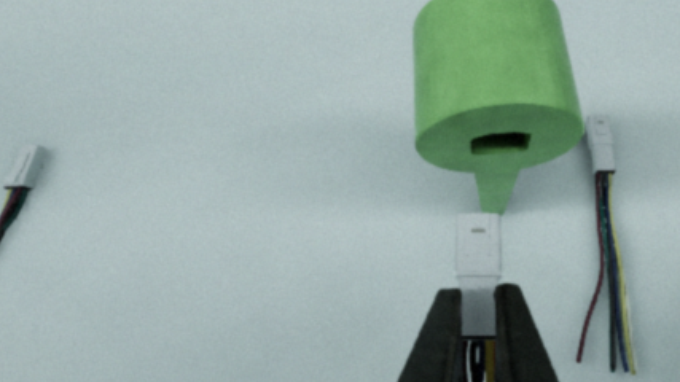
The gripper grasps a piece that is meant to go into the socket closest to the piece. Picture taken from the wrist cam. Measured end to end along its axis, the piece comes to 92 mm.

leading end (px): [478, 216]
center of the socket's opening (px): [500, 143]
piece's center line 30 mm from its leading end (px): [473, 356]
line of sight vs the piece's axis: 75°
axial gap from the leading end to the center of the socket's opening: 20 mm
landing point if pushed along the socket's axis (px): [472, 141]

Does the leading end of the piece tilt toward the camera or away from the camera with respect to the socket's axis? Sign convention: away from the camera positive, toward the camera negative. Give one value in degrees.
+1

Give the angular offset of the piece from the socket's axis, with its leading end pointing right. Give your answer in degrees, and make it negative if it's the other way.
+7

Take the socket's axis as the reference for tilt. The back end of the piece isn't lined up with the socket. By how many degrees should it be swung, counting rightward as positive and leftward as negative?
+7°

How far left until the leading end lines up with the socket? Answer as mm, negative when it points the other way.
-7

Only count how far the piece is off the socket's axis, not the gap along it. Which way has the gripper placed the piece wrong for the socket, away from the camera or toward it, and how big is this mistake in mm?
Toward the camera, 3 mm.

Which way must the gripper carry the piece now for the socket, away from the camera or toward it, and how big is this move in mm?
Away from the camera, 3 mm.
